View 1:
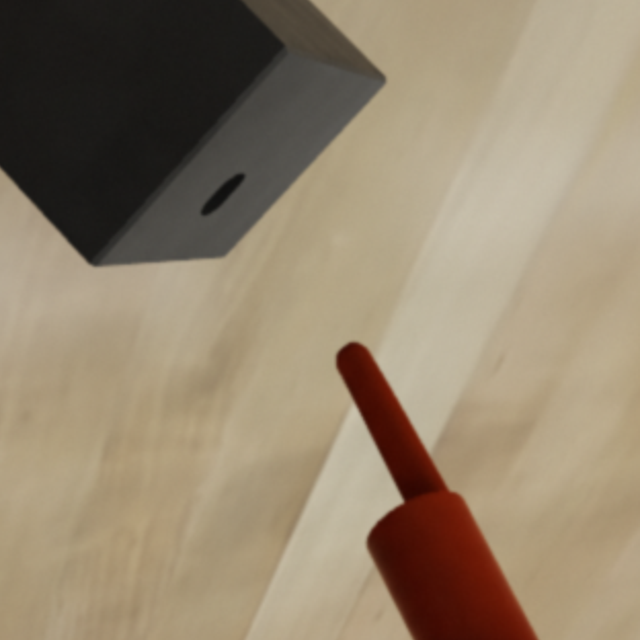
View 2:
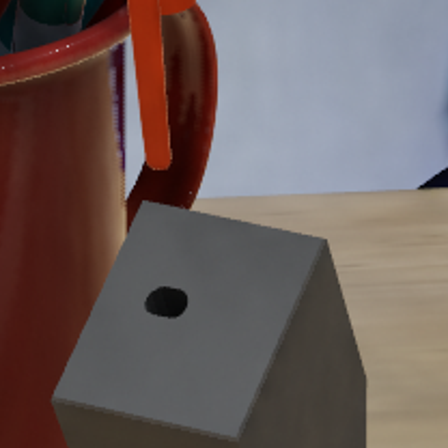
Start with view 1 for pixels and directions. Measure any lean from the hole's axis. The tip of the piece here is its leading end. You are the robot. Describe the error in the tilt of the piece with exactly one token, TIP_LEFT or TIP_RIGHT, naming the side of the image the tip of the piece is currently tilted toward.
TIP_RIGHT
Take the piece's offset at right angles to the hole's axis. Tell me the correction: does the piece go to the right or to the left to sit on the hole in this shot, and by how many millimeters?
To the right, 1.6 millimeters
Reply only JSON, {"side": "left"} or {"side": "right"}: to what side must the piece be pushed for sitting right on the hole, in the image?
{"side": "right"}
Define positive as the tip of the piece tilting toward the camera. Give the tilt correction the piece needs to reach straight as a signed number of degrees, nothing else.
27
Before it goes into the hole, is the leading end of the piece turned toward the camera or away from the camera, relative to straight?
away
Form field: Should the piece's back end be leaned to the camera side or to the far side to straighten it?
The back end should be leaned 27° to the far side.
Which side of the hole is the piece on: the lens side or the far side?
the lens side
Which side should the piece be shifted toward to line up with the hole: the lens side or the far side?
the far side
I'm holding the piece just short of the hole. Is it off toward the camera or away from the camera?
It's off toward the camera.
